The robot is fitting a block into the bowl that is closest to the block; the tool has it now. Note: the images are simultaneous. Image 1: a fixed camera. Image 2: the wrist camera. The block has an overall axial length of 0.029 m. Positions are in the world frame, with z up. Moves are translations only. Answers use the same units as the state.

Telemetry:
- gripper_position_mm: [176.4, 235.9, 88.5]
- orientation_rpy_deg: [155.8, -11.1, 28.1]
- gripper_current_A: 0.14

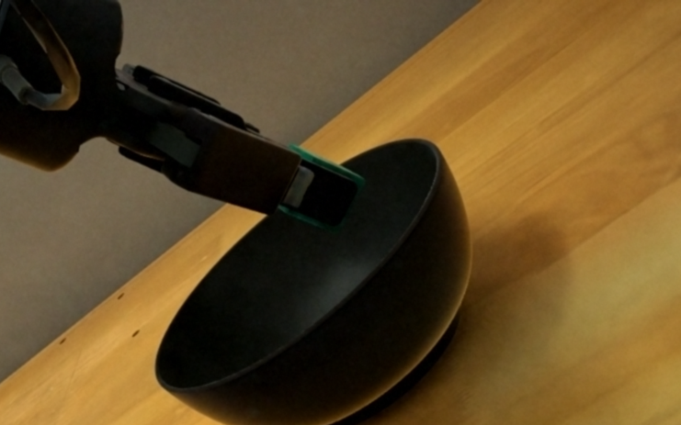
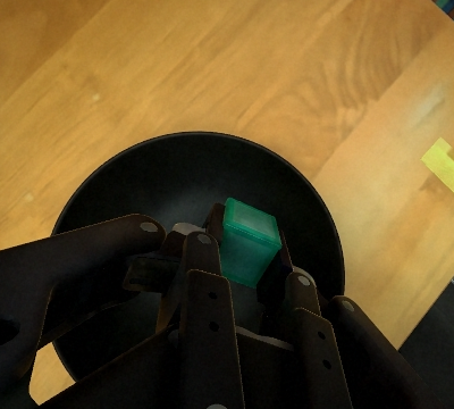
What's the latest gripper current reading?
0.14 A
